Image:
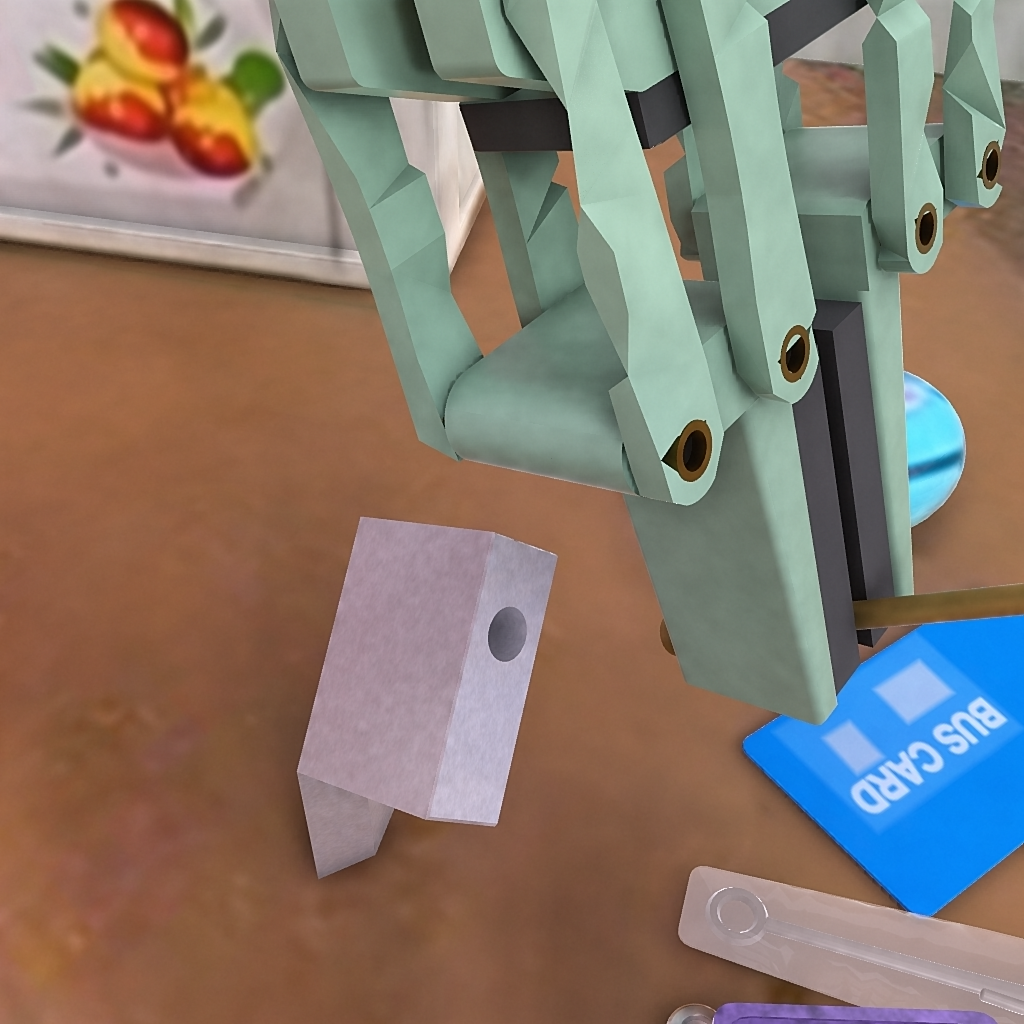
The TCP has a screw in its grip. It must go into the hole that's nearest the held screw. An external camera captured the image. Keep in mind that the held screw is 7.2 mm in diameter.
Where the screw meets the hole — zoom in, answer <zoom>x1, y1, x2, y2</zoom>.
<zoom>350, 450, 710, 810</zoom>
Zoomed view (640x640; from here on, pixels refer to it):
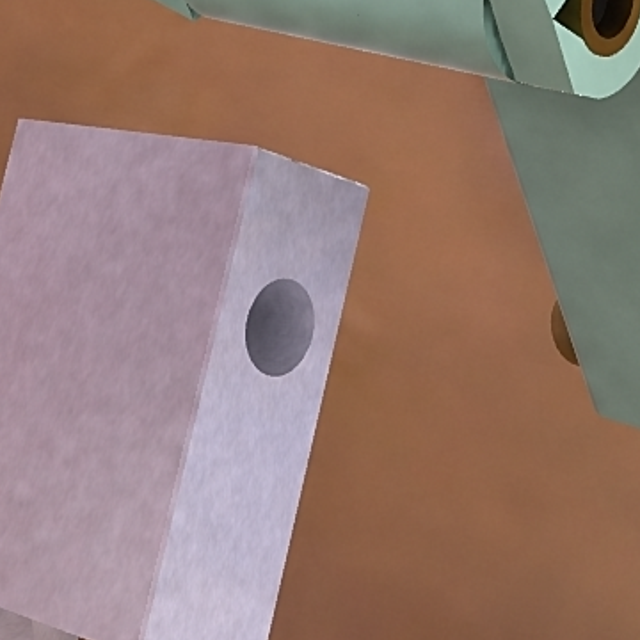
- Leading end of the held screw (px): [580, 326]
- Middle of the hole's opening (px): [280, 327]
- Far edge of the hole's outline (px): [313, 333]
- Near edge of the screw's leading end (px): [550, 321]
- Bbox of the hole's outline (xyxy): [245, 278, 314, 376]
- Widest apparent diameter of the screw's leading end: 81 px
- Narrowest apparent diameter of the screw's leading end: 58 px
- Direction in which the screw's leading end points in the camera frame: [-0.59, 0.15, 0.79]
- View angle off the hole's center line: 47°
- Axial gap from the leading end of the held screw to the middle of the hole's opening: 35.1 mm
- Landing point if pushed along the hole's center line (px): [297, 277]
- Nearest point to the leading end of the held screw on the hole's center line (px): [563, 383]

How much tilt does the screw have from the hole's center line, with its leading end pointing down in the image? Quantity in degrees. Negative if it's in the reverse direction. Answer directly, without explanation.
+11

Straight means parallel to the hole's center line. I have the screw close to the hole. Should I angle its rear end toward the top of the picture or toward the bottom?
Bottom

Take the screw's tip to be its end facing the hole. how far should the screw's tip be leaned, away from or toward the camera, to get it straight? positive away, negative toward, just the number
-12°

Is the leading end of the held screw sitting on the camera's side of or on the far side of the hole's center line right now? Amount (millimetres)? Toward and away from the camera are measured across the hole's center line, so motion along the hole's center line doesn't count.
Far side, 1.1 mm

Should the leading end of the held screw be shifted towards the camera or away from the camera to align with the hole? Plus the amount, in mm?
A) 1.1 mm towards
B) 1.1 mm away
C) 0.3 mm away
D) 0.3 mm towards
A
